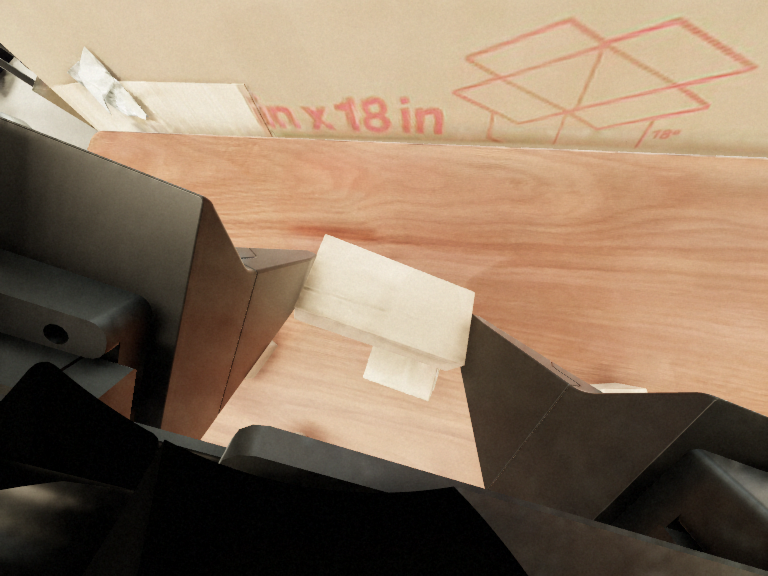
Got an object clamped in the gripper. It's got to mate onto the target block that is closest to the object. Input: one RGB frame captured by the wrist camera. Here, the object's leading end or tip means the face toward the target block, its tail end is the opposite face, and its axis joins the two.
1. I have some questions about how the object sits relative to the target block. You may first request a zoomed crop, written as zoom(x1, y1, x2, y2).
zoom(220, 210, 480, 470)
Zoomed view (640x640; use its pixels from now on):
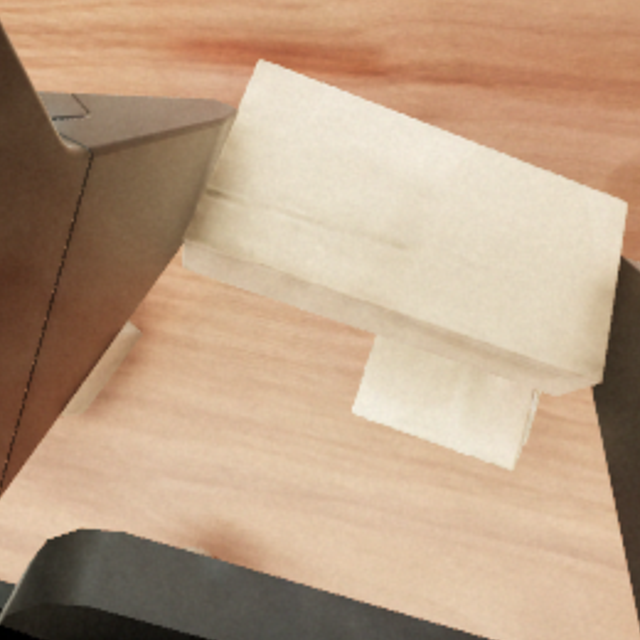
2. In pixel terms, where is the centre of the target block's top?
[453, 359]
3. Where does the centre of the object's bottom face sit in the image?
[401, 248]
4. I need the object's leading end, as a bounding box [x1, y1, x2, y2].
[181, 104, 585, 397]
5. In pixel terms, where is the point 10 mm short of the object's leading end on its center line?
[420, 228]
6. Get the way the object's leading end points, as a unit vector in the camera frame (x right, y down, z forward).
[-0.28, 0.36, 0.89]
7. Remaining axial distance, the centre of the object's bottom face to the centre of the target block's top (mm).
Hard to tell when looking along the axis: about 14 to 29 mm. A side view would help.
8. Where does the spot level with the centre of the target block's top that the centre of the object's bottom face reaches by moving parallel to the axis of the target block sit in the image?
[420, 258]
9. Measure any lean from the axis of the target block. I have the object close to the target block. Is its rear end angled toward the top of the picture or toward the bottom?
Top
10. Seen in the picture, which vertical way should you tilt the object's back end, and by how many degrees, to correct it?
Down, 11°
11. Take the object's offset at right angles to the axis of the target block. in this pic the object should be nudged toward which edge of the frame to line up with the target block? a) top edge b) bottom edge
b
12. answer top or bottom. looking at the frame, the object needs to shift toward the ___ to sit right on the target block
bottom
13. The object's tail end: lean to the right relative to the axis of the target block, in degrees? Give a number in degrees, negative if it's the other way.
28
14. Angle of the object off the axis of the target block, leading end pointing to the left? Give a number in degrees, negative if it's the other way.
28
